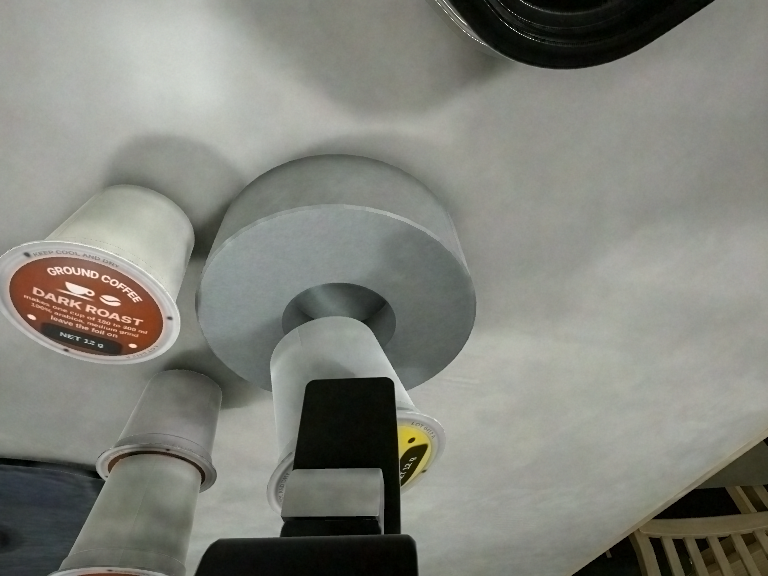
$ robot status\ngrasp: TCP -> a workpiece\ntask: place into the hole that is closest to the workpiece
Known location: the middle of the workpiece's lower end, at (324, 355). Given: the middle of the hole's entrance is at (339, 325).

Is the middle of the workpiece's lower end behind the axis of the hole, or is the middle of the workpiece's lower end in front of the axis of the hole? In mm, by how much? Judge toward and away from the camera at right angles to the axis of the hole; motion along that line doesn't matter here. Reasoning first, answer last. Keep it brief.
Leading end at (324, 355), hole at (339, 325)
Gap along the axis ≈ 10.0 mm
Pushed straight in, it lands at (325, 333)
Its miss has a component of 8.4 px away from the viewer
Scale that way ≈ 1.91 px/mm
Offset = 8.4 / 1.91 = 4.4 mm
Final answer: 4.4 mm behind
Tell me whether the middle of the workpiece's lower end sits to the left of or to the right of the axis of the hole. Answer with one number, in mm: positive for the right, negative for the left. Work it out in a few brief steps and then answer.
Leading end at (324, 355), hole at (339, 325)
Gap along the axis ≈ 10.0 mm
Pushed straight in, it lands at (325, 333)
Its miss has a component of 13.6 px to the left
Scale that way ≈ 2.78 px/mm
Offset = 13.6 / 2.78 = 4.9 mm
Final answer: -4.9
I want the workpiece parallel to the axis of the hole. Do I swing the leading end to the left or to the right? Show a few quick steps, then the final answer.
Leading end at (324, 355)
10 mm back along its center line: (331, 376)
If it were straight, that would be at (322, 378)
The difference has a component of 8.3 px to the right
At about 3.05 px/mm, that's 8.3 / 3.05 = 2.7 mm
Its tail end leans asin(2.7 / 10) = 16° that way, so its leading end points to the left
Final answer: Right
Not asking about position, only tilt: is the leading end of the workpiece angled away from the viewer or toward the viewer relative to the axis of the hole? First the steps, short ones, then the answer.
Leading end at (324, 355)
10 mm back along its center line: (331, 376)
If it were straight, that would be at (322, 378)
The difference has a component of 0.9 px toward the viewer
At about 1.87 px/mm, that's 0.9 / 1.87 = 0.5 mm
Its tail end leans asin(0.5 / 10) = 3° that way, so its leading end points away from the viewer
Final answer: Away
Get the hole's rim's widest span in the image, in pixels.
114
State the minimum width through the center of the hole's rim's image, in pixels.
79
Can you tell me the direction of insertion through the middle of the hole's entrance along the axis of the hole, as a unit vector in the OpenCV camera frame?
[-0.06, -0.66, 0.75]
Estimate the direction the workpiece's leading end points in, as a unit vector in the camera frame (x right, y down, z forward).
[-0.33, -0.61, 0.72]
